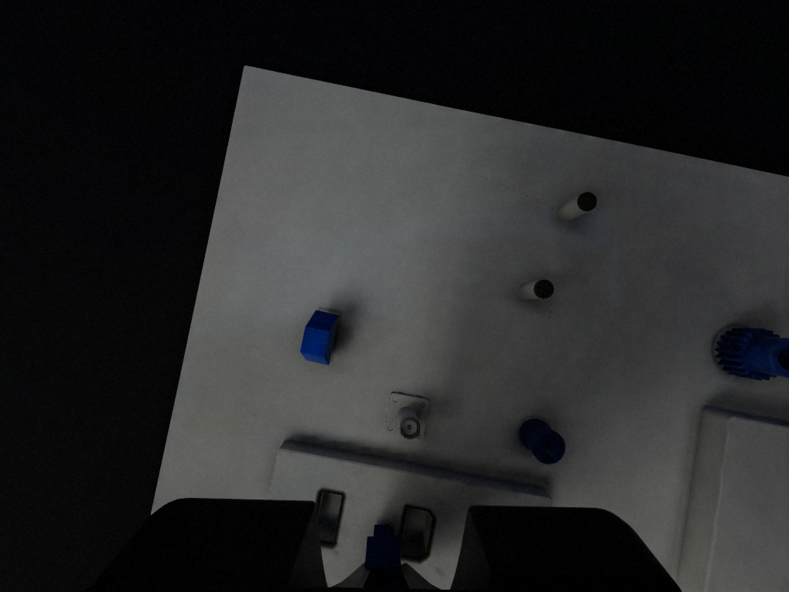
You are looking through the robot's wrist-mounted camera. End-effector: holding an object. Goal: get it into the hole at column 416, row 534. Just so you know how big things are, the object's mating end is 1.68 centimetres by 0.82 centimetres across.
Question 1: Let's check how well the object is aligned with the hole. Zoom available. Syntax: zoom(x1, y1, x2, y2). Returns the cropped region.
zoom(320, 442, 470, 592)
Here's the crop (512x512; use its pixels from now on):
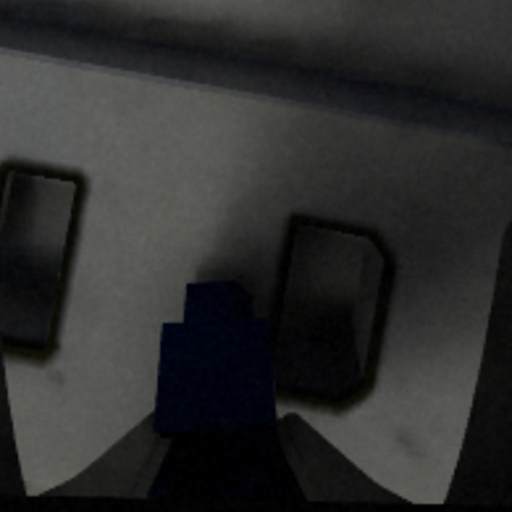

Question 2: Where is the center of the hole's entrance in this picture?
(329, 315)

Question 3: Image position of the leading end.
(223, 351)

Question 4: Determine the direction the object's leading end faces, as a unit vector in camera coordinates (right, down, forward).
[-0.02, 0.02, 1.00]

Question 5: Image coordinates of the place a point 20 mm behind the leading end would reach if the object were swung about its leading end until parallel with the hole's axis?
(222, 486)

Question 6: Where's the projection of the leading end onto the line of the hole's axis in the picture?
(330, 325)

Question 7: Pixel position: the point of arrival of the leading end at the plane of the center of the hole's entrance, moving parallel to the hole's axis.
(223, 340)

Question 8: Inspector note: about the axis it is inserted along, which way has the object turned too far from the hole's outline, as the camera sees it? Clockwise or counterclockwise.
counterclockwise

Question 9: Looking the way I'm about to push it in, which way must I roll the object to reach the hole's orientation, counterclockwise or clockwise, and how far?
Clockwise, 14°.

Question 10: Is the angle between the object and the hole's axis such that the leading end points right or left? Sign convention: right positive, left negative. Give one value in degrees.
1

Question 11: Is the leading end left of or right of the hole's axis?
Left

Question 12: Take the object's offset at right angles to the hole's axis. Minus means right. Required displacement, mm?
-13.0 mm

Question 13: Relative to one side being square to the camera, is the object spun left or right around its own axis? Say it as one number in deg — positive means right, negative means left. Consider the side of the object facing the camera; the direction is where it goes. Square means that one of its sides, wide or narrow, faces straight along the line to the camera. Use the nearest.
-4

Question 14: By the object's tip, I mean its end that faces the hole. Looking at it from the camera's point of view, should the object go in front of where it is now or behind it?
front

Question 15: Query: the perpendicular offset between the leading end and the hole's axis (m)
0.0132 m
